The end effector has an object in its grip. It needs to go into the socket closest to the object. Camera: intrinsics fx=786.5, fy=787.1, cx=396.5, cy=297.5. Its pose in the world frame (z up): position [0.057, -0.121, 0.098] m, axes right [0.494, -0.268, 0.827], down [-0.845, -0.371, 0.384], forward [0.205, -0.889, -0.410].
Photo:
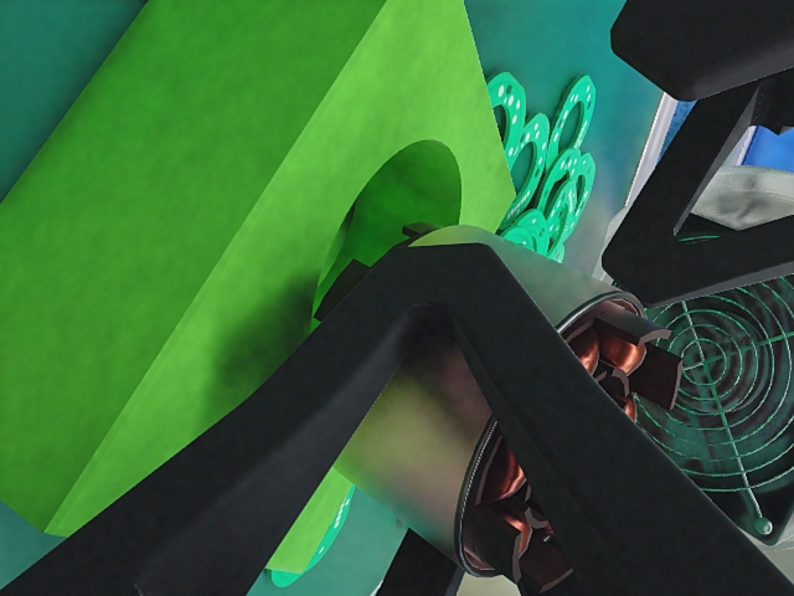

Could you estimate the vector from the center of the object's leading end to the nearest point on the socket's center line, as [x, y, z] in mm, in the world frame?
[12.1, -3.6, 0.0]
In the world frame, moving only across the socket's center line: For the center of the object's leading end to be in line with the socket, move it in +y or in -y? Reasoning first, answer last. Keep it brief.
Move down in the image ≈ -11.0 mm, along [-0.98, -0.22, 0.00]
Move away from the camera ≈ 6.1 mm, along [0.22, -0.98, 0.00]
y: -11.0 × -0.22 + 6.1 × -0.98 = -3.6 mm
=> -y
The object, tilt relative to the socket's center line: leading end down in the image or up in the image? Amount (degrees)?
3° up
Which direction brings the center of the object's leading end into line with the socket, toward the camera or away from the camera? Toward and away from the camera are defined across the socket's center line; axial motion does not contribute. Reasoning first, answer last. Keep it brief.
Leading end at (391, 337), socket at (393, 267)
Gap along the axis ≈ 7.9 mm
Pushed straight in, it lands at (353, 318)
Its miss has a component of 15.4 px toward the camera
Scale that way ≈ 2.5 px/mm
Offset = 15.4 / 2.5 = 6.2 mm
=> away
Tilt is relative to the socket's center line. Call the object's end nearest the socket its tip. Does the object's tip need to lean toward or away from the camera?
It needs to lean toward the camera.
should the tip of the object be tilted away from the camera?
no
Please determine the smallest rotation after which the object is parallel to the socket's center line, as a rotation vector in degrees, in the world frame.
[10, 6, 0]
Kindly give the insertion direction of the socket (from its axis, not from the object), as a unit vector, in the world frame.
[0.00, 0.00, -1.00]
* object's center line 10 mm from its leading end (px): (435, 363)
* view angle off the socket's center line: 65°
